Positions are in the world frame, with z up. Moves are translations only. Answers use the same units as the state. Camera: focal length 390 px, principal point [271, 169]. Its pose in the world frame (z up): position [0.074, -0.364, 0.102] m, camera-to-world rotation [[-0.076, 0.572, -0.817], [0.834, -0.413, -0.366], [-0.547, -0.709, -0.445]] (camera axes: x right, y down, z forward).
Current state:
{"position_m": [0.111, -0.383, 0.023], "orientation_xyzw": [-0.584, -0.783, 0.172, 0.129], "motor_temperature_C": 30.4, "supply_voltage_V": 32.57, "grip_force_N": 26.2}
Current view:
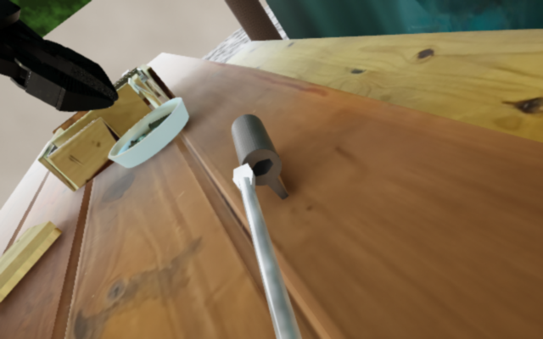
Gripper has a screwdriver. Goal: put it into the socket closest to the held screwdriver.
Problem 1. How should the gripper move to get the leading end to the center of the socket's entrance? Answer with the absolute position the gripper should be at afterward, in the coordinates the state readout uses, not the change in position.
[0.107, -0.376, 0.016]
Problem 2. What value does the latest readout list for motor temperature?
30.4 C
